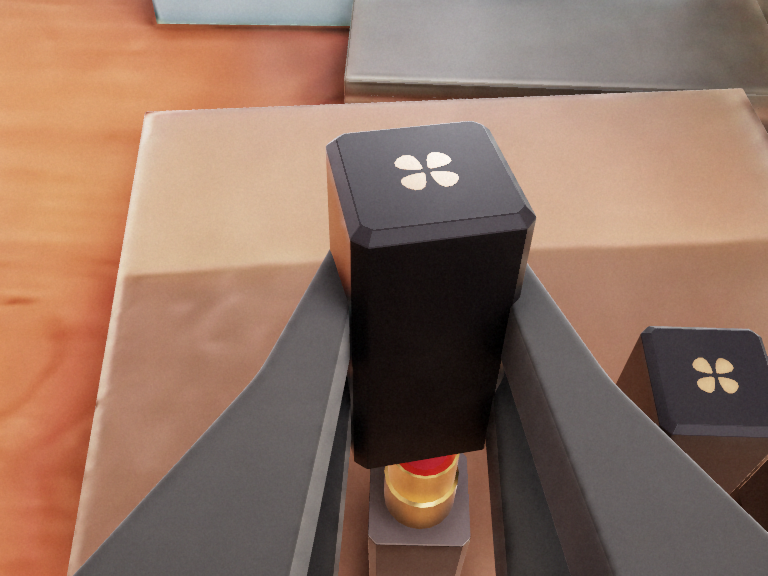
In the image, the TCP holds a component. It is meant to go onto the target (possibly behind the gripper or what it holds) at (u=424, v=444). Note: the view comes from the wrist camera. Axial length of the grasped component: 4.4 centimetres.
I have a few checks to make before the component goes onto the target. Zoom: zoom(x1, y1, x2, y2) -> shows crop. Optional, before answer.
zoom(190, 120, 630, 560)
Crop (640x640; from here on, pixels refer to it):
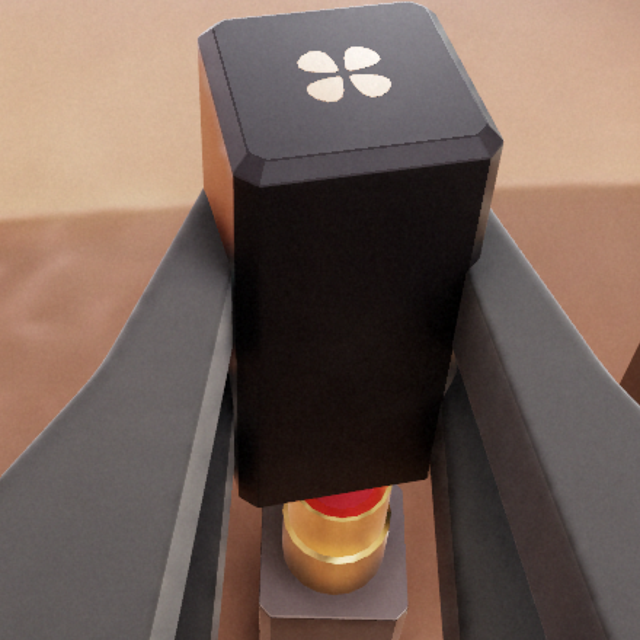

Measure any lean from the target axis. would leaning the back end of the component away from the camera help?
no

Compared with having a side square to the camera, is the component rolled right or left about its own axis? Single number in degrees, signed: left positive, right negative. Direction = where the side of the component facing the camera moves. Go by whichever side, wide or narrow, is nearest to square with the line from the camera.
-16.3

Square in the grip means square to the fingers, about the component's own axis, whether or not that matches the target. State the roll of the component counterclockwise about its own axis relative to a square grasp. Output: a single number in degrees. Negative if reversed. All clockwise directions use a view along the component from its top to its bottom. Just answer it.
12.7

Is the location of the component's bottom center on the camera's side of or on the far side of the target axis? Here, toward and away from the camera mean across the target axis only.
Camera's side

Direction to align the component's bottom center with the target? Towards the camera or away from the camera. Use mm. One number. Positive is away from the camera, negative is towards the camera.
5

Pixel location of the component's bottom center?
x=319, y=410

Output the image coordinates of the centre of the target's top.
x=341, y=472

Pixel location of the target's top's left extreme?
x=289, y=466

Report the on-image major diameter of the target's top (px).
105 px

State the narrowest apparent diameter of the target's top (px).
95 px

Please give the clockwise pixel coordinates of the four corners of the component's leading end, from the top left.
x=208, y=350, x=387, y=324, x=442, y=476, x=241, y=510

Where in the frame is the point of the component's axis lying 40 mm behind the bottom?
x=341, y=112

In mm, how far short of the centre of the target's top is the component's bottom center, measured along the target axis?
24 mm

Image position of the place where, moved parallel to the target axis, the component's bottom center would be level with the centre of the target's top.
x=313, y=504
